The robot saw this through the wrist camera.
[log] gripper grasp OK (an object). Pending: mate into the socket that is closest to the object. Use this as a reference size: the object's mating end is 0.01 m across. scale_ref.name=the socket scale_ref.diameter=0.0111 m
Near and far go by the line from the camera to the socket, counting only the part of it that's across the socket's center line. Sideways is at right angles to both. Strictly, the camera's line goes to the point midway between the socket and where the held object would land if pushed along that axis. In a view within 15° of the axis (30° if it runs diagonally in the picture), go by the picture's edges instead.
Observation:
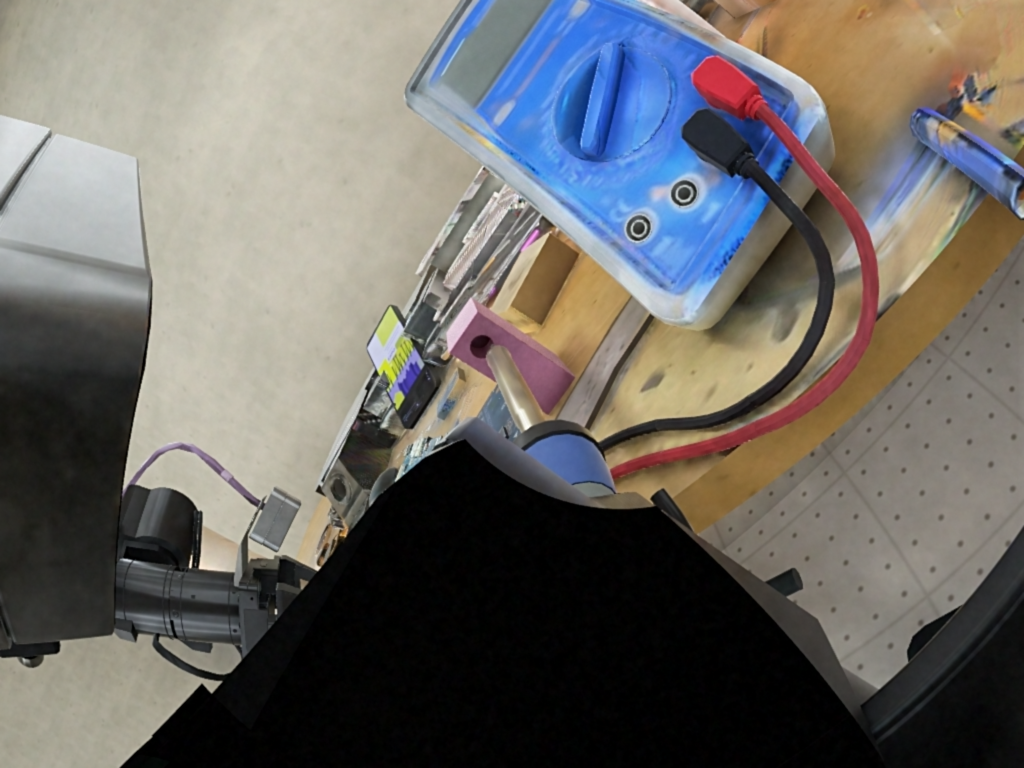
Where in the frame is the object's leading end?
(491, 344)
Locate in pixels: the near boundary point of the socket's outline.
(477, 335)
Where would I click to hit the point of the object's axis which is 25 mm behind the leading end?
(501, 363)
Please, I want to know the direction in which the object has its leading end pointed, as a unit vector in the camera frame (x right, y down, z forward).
[-0.19, -0.38, 0.90]
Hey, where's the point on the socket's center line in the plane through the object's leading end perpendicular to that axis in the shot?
(482, 348)
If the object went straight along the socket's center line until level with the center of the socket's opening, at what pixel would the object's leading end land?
(491, 343)
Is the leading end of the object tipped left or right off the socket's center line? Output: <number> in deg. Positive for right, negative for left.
-1.0
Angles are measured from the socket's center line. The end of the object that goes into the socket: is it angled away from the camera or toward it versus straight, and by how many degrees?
Toward the camera, 3.7°
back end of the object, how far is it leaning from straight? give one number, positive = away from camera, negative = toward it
+3.7°
